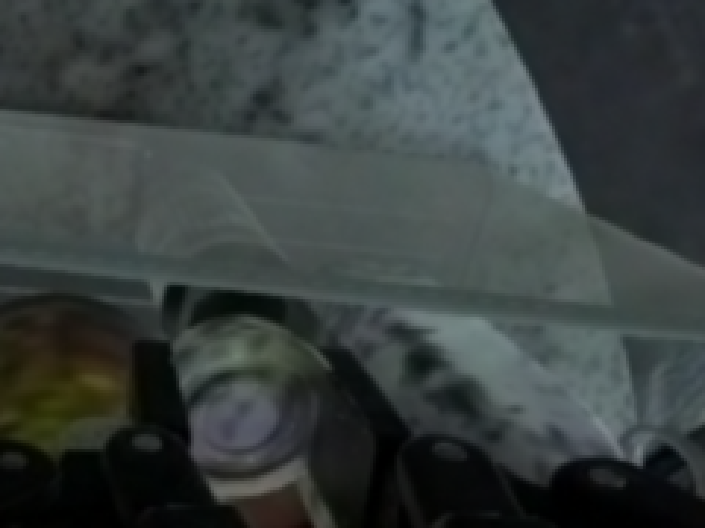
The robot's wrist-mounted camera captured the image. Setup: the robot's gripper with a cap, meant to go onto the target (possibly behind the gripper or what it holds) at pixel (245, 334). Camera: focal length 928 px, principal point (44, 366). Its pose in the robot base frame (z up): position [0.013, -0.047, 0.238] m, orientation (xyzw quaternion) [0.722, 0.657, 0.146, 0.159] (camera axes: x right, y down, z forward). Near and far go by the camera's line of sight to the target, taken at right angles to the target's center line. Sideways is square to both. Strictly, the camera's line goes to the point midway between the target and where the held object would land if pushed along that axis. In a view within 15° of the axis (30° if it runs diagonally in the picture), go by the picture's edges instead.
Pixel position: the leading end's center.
(230, 380)

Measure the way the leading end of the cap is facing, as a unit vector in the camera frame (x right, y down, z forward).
[0.02, -0.54, 0.84]

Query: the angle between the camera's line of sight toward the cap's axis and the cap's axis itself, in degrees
35°

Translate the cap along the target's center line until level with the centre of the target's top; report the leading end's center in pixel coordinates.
(223, 365)

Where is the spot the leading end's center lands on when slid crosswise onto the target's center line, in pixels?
(252, 348)

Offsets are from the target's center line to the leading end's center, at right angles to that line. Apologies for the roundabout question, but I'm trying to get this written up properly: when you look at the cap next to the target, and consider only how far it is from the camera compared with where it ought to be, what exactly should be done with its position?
Move it closer to the camera

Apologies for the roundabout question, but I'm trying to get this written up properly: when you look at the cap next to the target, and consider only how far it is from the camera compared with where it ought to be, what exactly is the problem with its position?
It's too far from the camera

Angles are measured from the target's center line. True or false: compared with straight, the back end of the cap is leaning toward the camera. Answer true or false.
false

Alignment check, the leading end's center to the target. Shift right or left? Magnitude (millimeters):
Right, 6.1 mm

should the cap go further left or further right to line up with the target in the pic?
further right

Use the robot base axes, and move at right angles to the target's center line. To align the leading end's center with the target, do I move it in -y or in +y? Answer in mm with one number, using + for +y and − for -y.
+4.1

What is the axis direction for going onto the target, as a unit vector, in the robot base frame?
[0.00, 0.00, -1.00]

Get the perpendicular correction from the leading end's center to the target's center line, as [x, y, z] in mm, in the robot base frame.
[-6.2, 4.1, 0.0]

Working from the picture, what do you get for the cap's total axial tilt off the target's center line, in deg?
8°
